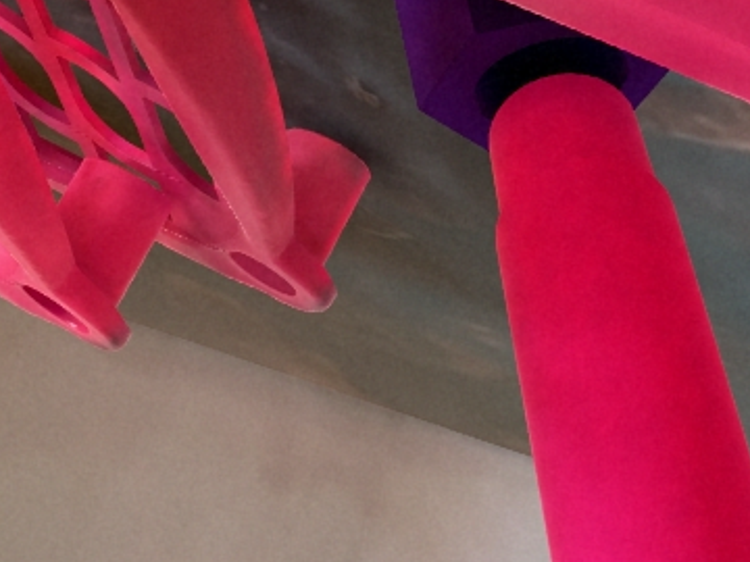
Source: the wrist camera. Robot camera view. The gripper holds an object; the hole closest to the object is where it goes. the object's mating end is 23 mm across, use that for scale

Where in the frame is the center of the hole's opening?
[551, 84]
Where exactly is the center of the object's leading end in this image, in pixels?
[562, 133]
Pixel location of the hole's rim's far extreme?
[561, 123]
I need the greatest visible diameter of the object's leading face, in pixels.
150 px
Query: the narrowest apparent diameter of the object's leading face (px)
120 px
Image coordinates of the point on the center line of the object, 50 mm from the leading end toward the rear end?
[614, 348]
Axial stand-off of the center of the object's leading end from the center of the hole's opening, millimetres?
7.2 mm
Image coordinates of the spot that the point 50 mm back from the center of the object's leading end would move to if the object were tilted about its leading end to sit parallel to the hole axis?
[639, 433]
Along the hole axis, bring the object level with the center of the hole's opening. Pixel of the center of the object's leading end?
[552, 94]
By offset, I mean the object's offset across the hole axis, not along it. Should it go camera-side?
Yes.
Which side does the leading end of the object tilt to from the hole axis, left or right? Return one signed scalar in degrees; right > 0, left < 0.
0
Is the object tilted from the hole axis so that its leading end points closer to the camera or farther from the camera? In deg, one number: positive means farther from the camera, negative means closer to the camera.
24
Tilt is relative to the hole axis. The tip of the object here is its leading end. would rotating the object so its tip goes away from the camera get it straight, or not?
no
